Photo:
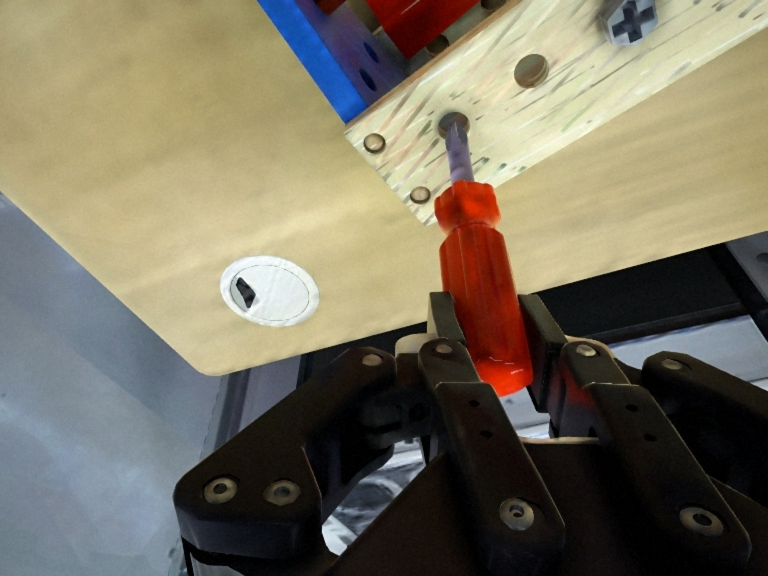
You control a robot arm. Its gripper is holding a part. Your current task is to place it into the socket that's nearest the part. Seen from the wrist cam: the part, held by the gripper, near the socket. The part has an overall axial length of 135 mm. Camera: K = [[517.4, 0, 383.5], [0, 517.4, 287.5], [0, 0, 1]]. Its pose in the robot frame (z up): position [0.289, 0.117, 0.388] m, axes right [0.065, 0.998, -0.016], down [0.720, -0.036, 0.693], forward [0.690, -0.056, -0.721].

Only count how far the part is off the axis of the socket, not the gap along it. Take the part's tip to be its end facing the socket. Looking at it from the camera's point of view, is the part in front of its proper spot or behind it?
front

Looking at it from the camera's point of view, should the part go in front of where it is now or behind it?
behind

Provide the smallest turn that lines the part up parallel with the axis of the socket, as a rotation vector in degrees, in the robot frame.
[0, -6, 0]

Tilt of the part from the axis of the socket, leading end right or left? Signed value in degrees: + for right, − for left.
1

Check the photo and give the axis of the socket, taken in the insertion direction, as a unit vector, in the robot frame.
[0.00, 0.00, -1.00]

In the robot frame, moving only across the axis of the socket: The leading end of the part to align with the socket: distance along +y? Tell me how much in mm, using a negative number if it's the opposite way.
0

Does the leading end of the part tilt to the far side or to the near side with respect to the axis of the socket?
Near side

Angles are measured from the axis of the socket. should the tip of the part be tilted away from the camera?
yes

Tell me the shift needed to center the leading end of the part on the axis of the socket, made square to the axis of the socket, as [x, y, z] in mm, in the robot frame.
[3.4, 0.4, 0.0]
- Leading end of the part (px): (454, 125)
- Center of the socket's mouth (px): (454, 127)
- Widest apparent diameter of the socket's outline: 32 px
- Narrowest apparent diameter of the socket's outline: 29 px
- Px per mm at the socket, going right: 2.2
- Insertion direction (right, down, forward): [0.02, -0.69, 0.72]
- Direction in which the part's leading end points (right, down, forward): [0.01, -0.76, 0.65]
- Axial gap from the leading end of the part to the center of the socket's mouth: 5 mm
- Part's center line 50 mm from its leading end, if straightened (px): (465, 185)
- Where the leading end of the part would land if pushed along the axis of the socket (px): (453, 120)
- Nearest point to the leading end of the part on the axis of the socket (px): (455, 132)
